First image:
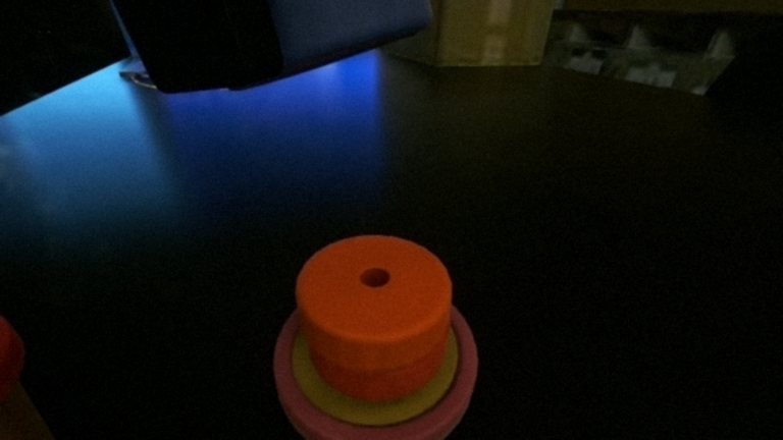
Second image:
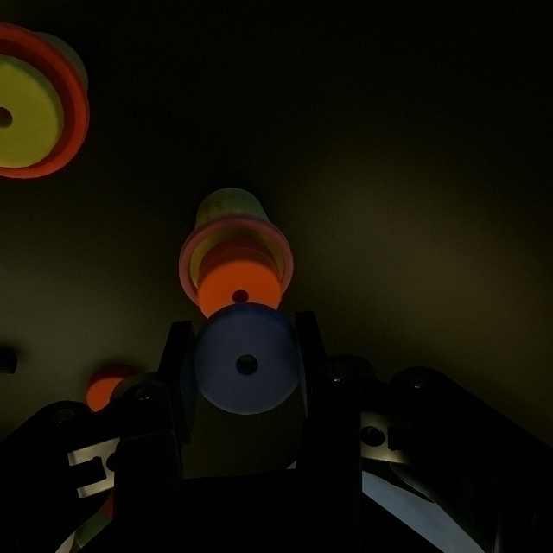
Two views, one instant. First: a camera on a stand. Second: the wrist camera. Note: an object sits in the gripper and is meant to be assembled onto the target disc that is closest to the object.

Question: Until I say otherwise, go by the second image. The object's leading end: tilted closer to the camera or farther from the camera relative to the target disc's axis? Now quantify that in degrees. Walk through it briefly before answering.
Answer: Leading end at (247, 352)
10 mm back along its center line: (247, 363)
If it were straight, that would be at (250, 371)
The difference has a component of 7.5 px closer to the camera
At about 2.26 px/mm, that's 7.5 / 2.26 = 3.3 mm
Its rear end leans asin(3.3 / 10) = 19° that way, so its leading end points farther from the camera
=> 19 degrees farther
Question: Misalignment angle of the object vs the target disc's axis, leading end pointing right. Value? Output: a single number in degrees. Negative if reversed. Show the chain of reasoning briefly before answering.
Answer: Leading end at (247, 352)
10 mm back along its center line: (247, 363)
If it were straight, that would be at (250, 371)
The difference has a component of 2.0 px left
At about 3.04 px/mm, that's 2.0 / 3.04 = 0.7 mm
Its rear end leans asin(0.7 / 10) = 4° that way, so its leading end points right
=> 4
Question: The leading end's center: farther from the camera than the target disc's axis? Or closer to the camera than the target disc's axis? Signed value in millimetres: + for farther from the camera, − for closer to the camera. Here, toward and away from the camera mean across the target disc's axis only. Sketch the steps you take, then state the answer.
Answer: The second image: leading end at (247, 352), target disc at (240, 297)
The first image: leading end at (332, 59), target disc at (375, 276)
Let g be the gap along the axis, d the offset away from the second image's camera, and s the offset to the right in the second image
s ≈ -0.7 mm
In the second image it looks 19.2 mm out along the axis: 0.57 g + 0.82 d = 19.2
In the first image it looks 37.7 mm out along the axis: 0.76 g - 0.32 d + 0.56 s = 37.7
Solving: g = 46.4 mm, d = -8.8 mm
=> -8.8
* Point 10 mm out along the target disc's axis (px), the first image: (375, 241)
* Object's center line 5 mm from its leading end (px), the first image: (321, 28)
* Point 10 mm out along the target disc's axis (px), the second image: (242, 310)
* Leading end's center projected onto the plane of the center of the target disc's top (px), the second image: (236, 280)
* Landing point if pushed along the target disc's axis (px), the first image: (342, 265)
